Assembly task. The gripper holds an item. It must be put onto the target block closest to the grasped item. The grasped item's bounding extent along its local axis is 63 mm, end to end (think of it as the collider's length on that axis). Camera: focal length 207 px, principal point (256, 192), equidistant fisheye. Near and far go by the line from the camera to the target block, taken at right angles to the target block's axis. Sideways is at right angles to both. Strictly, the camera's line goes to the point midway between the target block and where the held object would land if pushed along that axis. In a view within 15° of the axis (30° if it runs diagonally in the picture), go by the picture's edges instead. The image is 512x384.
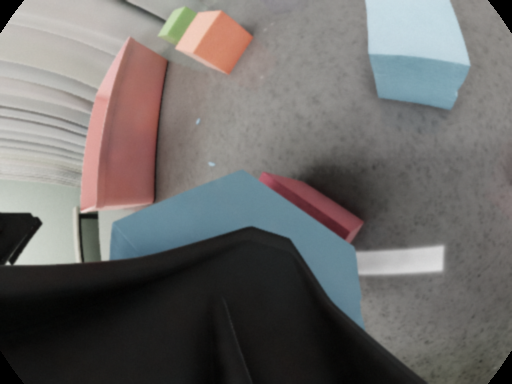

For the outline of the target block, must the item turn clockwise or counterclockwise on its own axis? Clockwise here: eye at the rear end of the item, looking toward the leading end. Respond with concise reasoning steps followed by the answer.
Across its leading end, its midline runs from (213, 220) to (312, 289)
Matched to the target block, that would run from (211, 224) to (315, 286)
So it's rolled about 6° clockwise
Final answer: counterclockwise

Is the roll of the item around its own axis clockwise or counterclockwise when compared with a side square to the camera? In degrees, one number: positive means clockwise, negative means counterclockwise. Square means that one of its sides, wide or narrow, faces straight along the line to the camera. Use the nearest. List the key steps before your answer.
Across its leading end, its midline runs from (213, 220) to (312, 289)
Square to the camera, that would run from (211, 223) to (315, 286)
So it's rolled about 5° clockwise
Final answer: 5

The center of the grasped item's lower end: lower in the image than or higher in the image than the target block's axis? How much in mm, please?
lower, 4.7 mm

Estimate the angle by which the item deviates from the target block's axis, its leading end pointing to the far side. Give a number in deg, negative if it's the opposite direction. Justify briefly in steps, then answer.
Leading end at (262, 256)
10 mm back along its center line: (255, 268)
If it were straight, that would be at (249, 261)
The difference has a component of 2.3 px to the near side
At about 1.77 px/mm, that's 2.3 / 1.77 = 1.3 mm
Its rear end leans asin(1.3 / 10) = 7° that way, so its leading end points to the far side
Final answer: 7

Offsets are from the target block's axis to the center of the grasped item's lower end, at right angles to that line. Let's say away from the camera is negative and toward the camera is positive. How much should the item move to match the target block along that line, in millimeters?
-3.0 mm

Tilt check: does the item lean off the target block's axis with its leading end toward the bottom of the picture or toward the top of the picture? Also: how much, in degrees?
up, 21°

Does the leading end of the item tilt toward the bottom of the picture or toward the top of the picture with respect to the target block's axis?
up
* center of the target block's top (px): (274, 243)
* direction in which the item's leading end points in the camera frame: [0.34, -0.23, 0.91]
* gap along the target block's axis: 18.4 mm
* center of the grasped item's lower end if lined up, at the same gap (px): (255, 248)
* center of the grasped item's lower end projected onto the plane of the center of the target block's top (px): (281, 249)
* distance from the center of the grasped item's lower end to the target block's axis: 5.5 mm
